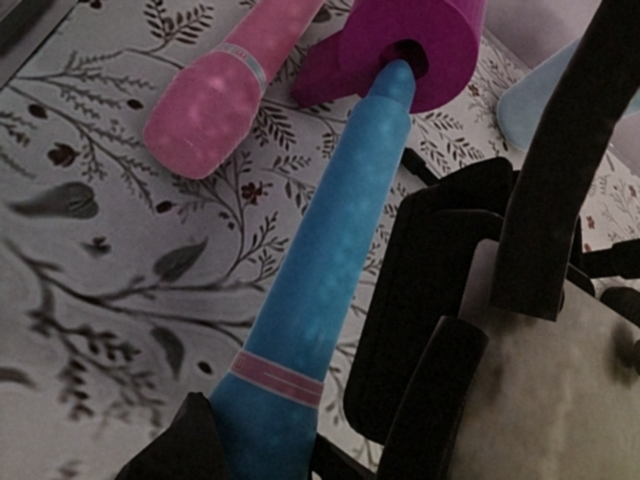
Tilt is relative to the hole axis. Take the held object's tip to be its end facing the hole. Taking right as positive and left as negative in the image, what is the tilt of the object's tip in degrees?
4°
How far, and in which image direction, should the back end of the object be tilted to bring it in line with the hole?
4° to the right
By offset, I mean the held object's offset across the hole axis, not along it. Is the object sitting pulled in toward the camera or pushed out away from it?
Pushed out away from the camera, 3 mm.
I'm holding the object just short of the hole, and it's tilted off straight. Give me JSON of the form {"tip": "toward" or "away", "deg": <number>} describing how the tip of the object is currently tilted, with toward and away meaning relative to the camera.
{"tip": "toward", "deg": 2}
